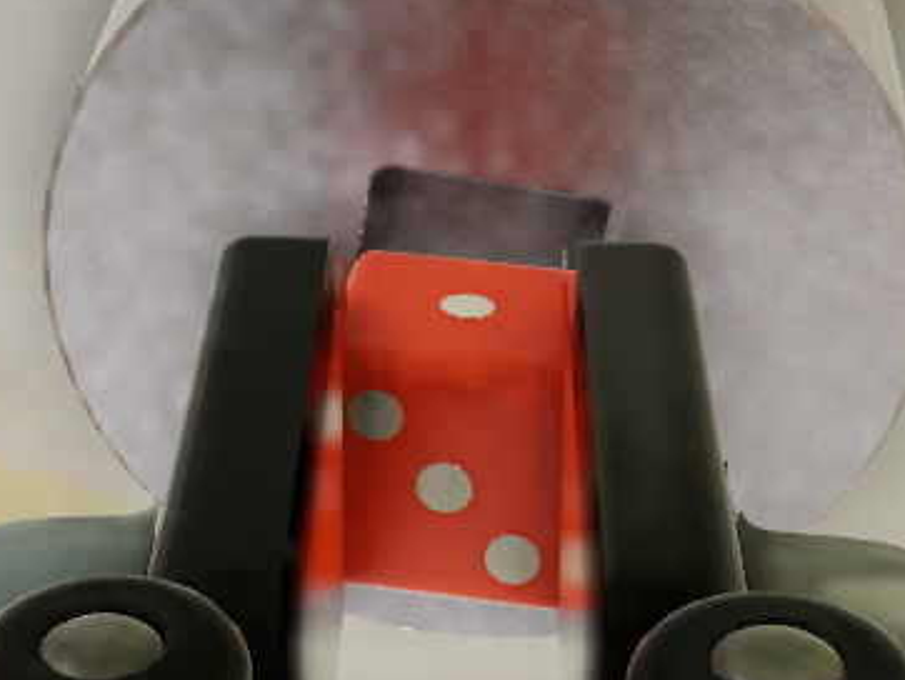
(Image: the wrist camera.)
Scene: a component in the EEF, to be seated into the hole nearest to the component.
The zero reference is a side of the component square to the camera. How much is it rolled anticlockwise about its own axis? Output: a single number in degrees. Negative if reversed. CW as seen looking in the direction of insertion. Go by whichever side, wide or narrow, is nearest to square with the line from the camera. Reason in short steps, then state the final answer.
Across its leading end, its midline runs from (354, 353) to (600, 380)
Square to the camera, that would run from (356, 334) to (596, 399)
So it's rolled about 10° anticlockwise
Answer: +10
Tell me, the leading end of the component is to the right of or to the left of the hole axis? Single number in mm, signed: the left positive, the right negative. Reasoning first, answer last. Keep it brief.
Leading end at (476, 366), hole at (478, 289)
Gap along the axis ≈ 8.9 mm
Pushed straight in, it lands at (482, 291)
Its miss has a component of 4.5 px to the right
Scale that way ≈ 15.37 px/mm
Offset = 4.5 / 15.37 = 0.3 mm
Answer: -0.3
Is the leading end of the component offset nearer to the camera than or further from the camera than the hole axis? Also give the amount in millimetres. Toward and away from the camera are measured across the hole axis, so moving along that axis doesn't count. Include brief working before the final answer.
Leading end at (476, 366), hole at (478, 289)
Gap along the axis ≈ 8.9 mm
Pushed straight in, it lands at (482, 291)
Its miss has a component of 1.7 px further from the camera
Scale that way ≈ 13.1 px/mm
Offset = 1.7 / 13.1 = 0.1 mm
Answer: 0.1 mm further
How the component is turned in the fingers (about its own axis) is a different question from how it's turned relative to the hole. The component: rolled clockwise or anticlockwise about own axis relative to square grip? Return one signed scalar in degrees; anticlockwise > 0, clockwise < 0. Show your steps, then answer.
Across its leading end, its midline runs from (354, 353) to (600, 380)
Square in the fingers, that would run from (354, 358) to (600, 375)
So it's rolled about 2° clockwise
Answer: -2
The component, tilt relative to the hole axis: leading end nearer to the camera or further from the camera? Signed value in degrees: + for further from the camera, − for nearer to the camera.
+6
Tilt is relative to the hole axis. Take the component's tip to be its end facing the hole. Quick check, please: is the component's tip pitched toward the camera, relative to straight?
No
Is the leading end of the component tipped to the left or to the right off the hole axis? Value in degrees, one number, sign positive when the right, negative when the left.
+4
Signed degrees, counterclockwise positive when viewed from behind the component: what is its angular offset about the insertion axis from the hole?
+7
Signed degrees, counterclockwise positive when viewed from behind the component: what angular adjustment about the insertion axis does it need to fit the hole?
-7
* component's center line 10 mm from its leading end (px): (456, 442)
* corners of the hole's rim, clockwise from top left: (371, 160), (626, 202), (581, 414), (337, 373)
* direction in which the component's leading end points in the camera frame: [0.18, -0.34, 0.92]
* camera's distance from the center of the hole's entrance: 16.6 cm
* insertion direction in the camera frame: [0.11, -0.45, 0.89]
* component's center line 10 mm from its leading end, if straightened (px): (467, 460)
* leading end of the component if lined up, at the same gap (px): (471, 364)
